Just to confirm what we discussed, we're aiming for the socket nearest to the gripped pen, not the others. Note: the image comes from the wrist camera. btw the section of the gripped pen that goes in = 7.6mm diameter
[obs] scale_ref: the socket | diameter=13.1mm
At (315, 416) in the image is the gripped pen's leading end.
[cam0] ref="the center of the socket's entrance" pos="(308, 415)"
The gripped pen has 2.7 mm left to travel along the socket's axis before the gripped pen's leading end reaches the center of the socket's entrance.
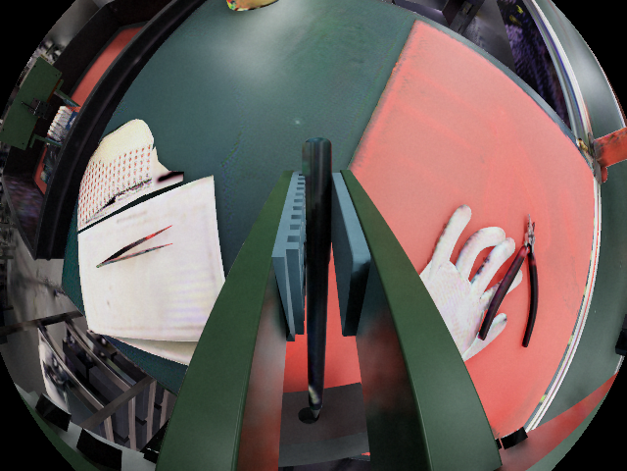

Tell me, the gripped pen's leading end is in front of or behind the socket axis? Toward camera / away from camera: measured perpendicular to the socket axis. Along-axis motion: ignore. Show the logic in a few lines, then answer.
Leading end at (315, 416), socket at (308, 415)
Gap along the axis ≈ 2.7 mm
Pushed straight in, it lands at (315, 418)
Its miss has a component of 3.7 px toward the viewer
Scale that way ≈ 1.3 px/mm
Offset = 3.7 / 1.3 = 2.8 mm
Answer: in front
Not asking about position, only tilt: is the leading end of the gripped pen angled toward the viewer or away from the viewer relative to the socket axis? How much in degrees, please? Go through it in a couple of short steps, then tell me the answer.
If it were straight, the gripped pen would be seen about 31° from end-on
It's seen about 30° from end-on
Its back end leans 31 - 30 = 1° toward the viewer, so its leading end points away from the viewer
Answer: 1° away
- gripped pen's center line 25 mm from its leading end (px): (315, 394)
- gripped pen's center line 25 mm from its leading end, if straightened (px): (315, 393)
